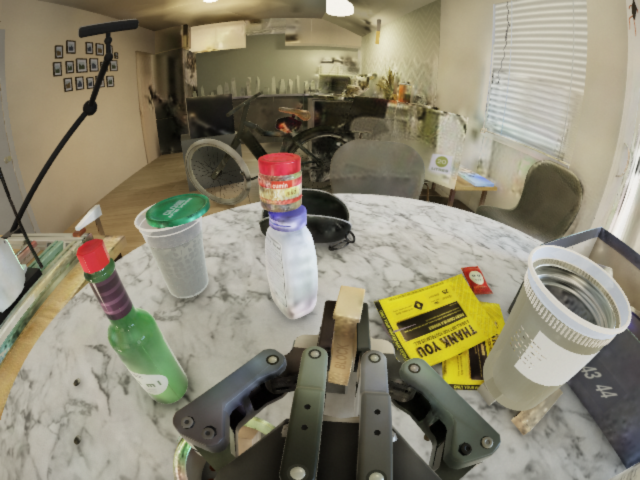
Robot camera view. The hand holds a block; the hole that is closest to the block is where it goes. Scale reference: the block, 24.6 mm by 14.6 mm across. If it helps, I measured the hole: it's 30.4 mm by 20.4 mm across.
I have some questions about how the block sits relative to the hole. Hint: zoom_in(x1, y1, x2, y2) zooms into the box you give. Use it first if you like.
zoom_in(270, 280, 430, 440)
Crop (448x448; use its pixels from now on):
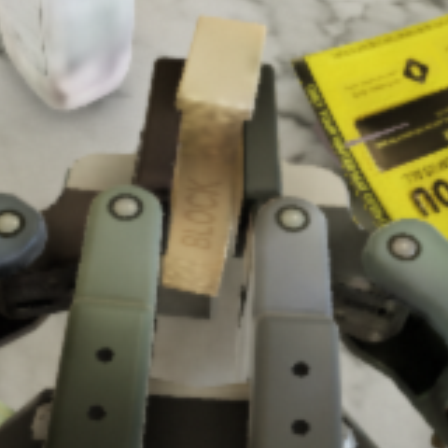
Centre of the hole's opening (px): (184, 271)
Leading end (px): (198, 254)
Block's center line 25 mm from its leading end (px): (205, 202)
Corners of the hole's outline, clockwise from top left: (154, 226), (222, 231), (216, 319), (142, 313)
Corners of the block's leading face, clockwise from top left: (180, 212), (232, 222), (216, 297), (161, 287)
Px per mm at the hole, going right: 3.5
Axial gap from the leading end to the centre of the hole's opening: 17.4 mm
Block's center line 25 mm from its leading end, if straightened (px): (205, 201)
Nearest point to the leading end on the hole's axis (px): (188, 240)
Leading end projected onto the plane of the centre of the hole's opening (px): (193, 285)
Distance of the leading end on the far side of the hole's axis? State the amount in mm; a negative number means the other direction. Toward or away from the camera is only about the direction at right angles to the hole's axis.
-4.2
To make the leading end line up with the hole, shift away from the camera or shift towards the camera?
Away
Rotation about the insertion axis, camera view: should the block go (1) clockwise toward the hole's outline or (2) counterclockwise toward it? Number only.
2
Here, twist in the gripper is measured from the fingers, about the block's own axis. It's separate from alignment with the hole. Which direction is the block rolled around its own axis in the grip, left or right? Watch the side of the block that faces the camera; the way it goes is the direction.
Left
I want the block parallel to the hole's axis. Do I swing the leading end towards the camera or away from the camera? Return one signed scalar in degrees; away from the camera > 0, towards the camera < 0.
-1
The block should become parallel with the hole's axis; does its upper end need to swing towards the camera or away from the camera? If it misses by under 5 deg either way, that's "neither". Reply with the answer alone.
neither
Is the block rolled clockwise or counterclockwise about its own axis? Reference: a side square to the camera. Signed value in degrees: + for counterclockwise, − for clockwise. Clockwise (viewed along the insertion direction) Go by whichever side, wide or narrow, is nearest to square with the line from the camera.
-4
